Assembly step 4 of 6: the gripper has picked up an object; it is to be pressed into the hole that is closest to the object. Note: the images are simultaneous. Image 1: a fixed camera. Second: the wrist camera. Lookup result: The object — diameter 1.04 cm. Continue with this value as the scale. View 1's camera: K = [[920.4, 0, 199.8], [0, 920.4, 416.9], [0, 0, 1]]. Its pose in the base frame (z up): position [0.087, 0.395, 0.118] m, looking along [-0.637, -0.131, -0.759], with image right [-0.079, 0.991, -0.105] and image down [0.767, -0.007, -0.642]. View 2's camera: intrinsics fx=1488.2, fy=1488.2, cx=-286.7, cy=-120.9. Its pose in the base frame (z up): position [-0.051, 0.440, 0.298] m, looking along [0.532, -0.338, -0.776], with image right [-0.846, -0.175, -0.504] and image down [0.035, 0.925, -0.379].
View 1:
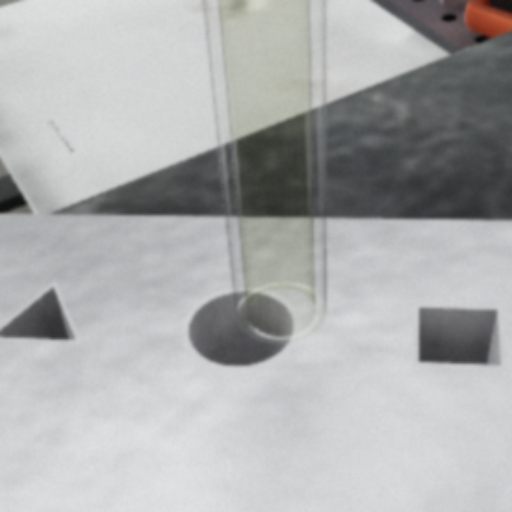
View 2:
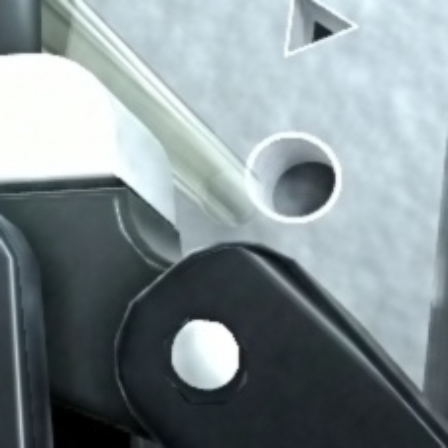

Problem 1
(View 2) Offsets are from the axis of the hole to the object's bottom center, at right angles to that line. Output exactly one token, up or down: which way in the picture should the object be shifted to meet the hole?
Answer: up
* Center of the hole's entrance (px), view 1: (240, 327)
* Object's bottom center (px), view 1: (280, 312)
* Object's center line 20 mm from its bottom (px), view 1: (272, 165)
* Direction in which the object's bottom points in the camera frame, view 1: [0.11, 0.64, 0.76]
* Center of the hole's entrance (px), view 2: (292, 176)
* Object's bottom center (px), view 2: (231, 194)
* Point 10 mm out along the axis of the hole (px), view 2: (280, 163)
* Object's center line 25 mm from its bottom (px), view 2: (192, 159)
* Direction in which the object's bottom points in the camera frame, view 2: [0.50, 0.38, 0.78]
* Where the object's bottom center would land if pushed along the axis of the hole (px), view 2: (244, 207)
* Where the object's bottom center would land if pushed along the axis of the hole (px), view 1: (283, 369)
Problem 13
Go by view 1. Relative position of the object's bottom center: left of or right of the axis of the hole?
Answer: Right
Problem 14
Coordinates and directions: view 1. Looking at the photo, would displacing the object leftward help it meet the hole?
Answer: Yes
